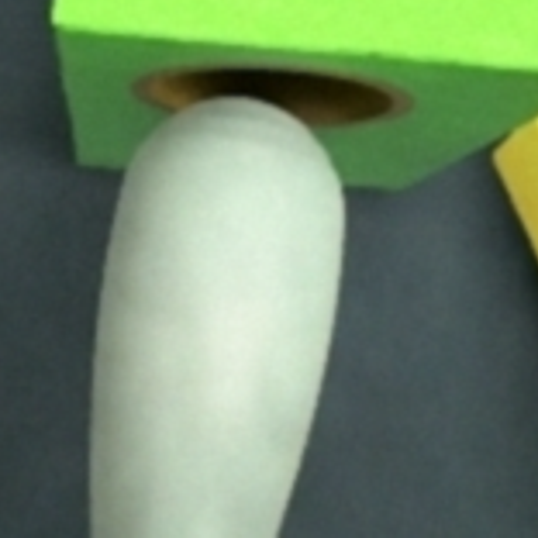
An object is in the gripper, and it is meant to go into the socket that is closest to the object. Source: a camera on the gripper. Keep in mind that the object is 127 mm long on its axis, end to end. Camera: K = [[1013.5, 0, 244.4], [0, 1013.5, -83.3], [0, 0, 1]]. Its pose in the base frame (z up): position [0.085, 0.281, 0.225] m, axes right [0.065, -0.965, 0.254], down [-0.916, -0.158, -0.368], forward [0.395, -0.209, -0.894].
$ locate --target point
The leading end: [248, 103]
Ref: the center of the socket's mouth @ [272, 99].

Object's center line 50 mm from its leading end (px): [189, 480]
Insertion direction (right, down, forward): [0.05, -0.92, 0.39]
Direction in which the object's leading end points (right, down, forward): [0.15, -0.85, 0.51]
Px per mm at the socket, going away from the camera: 1.5
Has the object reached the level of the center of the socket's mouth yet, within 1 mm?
Yes
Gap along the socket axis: 1 mm
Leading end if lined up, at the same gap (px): [271, 104]
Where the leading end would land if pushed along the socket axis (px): [248, 98]
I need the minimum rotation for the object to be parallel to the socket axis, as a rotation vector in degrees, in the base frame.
[0, -6, 7]
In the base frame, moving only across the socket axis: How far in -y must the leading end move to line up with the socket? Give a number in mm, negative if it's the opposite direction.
3
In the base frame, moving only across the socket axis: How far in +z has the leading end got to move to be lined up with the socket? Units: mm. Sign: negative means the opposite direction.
1
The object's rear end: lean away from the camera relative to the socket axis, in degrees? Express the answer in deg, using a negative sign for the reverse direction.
-8
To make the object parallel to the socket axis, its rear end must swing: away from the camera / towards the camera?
Away
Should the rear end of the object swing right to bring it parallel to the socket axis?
Yes
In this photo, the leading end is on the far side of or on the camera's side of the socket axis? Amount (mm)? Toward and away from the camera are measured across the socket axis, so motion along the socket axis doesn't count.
Hard to tell from this view: probably between 3 mm to the camera's side and 7 mm to the far side. I'd look again from closer, or from another side.
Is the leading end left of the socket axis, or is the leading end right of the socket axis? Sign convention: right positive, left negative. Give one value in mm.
-4
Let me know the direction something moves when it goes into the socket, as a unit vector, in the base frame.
[1.00, 0.01, 0.00]
